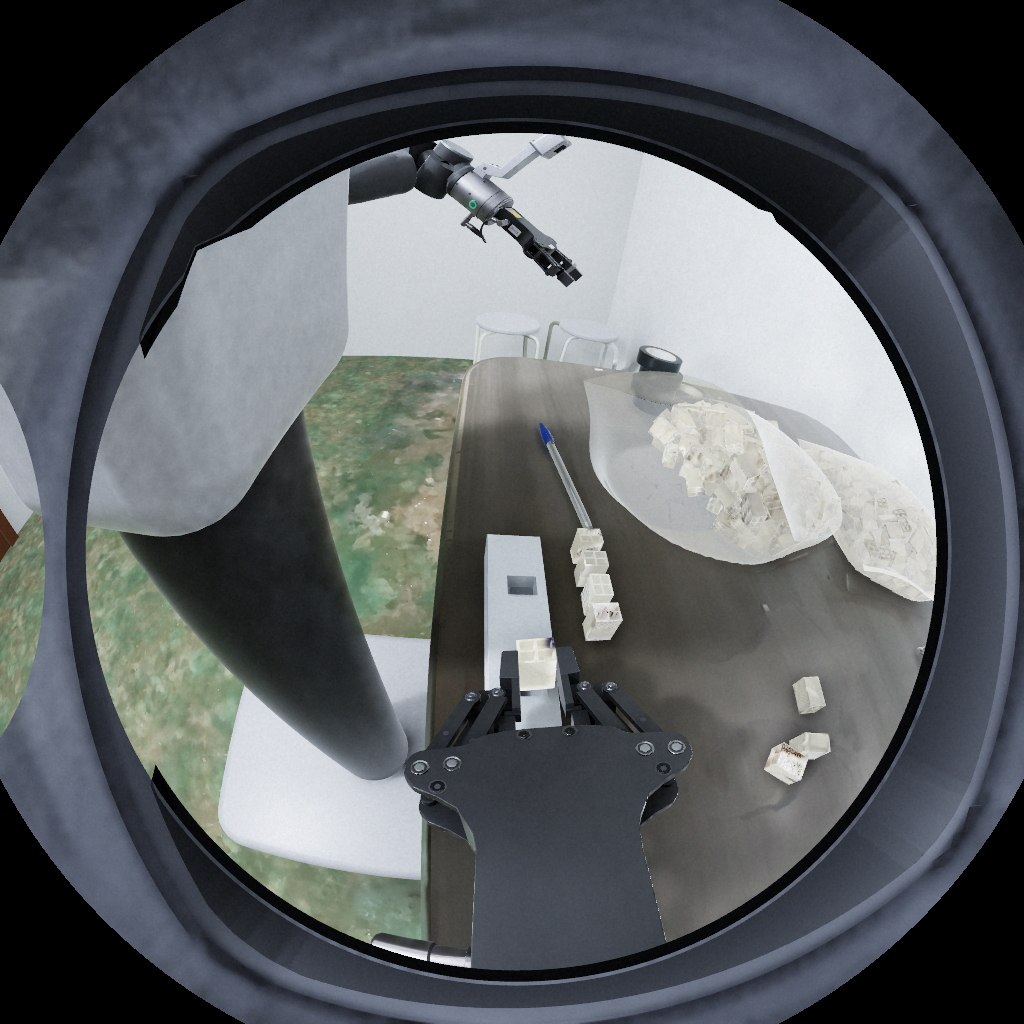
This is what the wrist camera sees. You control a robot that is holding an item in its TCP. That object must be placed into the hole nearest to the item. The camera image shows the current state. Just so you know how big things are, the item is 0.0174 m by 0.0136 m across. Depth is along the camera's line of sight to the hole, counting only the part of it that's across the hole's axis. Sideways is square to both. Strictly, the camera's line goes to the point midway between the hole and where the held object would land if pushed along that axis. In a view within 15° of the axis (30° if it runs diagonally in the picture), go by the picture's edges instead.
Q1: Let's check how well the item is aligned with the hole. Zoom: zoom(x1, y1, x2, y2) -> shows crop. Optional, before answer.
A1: zoom(480, 630, 580, 730)
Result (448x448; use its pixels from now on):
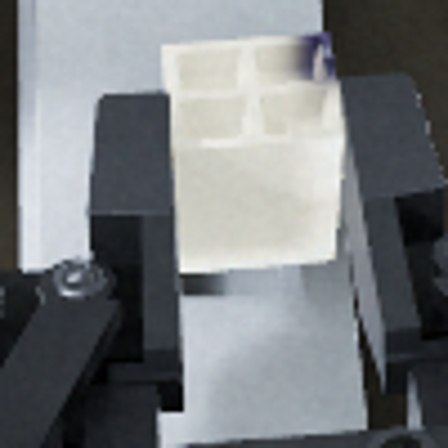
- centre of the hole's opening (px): (221, 241)
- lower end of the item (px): (248, 216)
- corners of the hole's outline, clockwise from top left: (141, 186), (292, 185), (303, 295), (146, 297)
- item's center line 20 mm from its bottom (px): (252, 113)
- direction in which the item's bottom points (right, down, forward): [0.02, 0.84, 0.55]
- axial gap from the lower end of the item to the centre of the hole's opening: 9 mm
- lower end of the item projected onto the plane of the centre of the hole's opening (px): (235, 244)
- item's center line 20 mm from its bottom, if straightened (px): (281, 142)
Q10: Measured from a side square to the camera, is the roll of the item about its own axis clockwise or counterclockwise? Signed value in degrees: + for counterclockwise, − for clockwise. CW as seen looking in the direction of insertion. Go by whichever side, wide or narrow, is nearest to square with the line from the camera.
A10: 8.1
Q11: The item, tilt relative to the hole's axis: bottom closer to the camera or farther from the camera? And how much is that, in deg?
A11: closer, 6.2°
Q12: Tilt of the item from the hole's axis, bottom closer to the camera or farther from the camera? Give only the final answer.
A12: closer
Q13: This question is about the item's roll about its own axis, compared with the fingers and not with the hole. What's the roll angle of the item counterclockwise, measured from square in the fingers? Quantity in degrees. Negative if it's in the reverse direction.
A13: 3.0
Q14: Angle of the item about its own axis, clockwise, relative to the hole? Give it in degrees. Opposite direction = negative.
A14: -1.0
